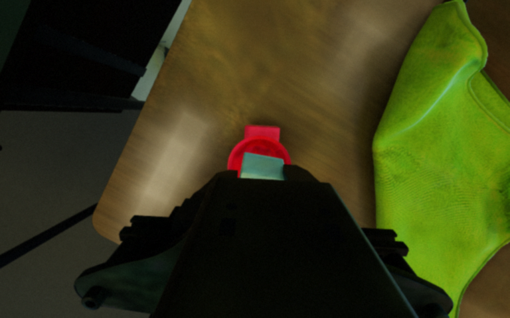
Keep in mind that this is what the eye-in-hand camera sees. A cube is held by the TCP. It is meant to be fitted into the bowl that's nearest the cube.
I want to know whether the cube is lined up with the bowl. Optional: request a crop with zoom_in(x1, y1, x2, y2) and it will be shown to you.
zoom_in(200, 90, 320, 210)
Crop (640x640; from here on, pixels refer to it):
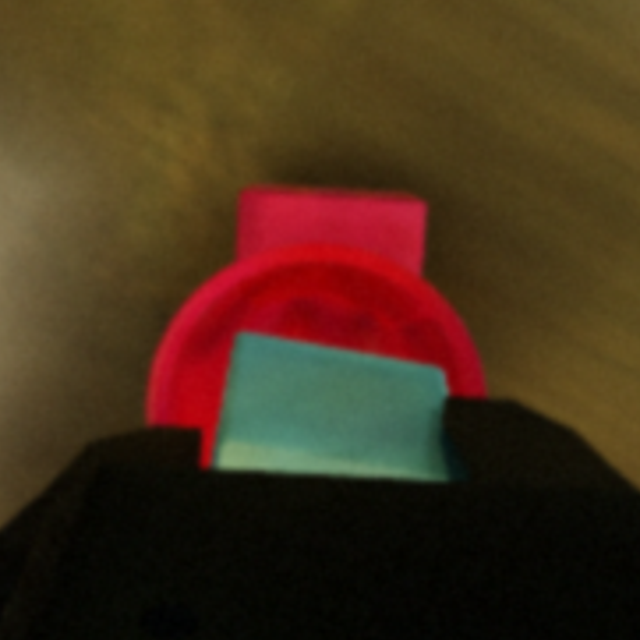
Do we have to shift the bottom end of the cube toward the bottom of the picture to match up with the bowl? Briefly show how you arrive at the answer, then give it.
Leading end at [319, 437], bowl at [316, 413]
Gap along the axis ≈ 29.9 mm
Pushed straight in, it lands at [317, 383]
Its miss has a component of 30.6 px toward the top of the picture
Scale that way ≈ 7.08 px/mm
Offset = 30.6 / 7.08 = 4.3 mm
=> yes
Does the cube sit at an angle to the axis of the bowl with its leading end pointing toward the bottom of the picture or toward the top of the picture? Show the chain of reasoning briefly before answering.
Leading end at [319, 437]
10 mm back along its center line: [319, 486]
If it were straight, that would be at [319, 461]
The difference has a component of 26.4 px toward the bottom of the picture
At about 9.23 px/mm, that's 26.4 / 9.23 = 2.9 mm
Its rear end leans asin(2.9 / 10) = 17° that way, so its leading end points toward the top of the picture
=> up
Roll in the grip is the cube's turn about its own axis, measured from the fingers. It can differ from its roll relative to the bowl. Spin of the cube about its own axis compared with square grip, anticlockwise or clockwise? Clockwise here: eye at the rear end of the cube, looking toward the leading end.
clockwise
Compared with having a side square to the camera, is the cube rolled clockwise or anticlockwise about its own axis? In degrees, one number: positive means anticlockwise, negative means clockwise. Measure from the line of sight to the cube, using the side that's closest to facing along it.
-12
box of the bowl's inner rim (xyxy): [163, 261, 469, 559]
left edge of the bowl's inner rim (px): [163, 413]
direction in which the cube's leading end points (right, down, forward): [0.02, -0.46, 0.89]
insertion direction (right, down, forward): [0.01, -0.19, 0.98]
